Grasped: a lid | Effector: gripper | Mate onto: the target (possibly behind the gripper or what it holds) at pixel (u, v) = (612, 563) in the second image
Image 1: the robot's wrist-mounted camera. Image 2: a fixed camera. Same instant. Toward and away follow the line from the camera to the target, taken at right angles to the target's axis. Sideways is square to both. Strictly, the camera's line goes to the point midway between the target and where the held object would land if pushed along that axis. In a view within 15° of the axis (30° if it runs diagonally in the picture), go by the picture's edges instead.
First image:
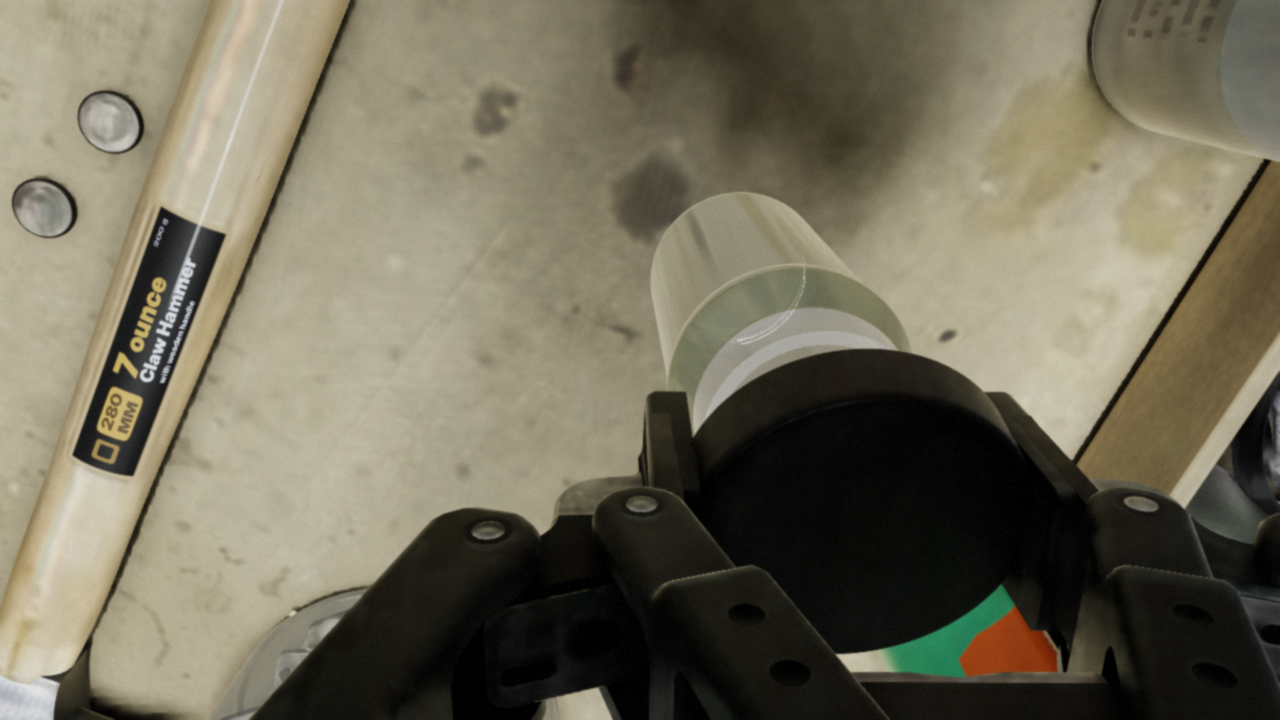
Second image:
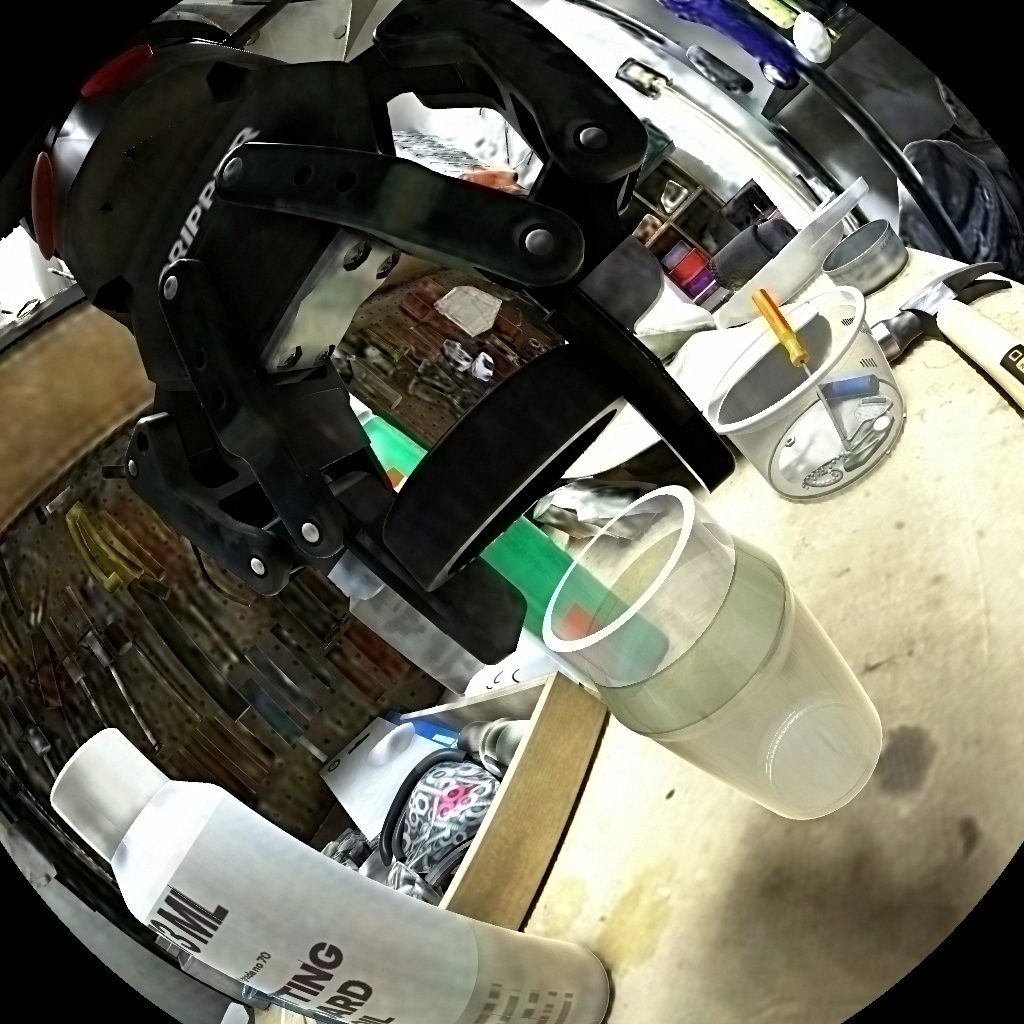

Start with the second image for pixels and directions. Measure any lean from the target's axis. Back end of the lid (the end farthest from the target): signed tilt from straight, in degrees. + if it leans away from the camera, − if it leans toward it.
12°
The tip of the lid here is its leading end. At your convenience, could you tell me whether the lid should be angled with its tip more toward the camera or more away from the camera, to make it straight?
Away
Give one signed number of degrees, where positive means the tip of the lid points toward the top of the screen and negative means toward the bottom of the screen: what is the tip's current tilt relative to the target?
-5
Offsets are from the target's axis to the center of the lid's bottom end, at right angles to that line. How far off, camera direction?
2.9 mm too close to the camera.
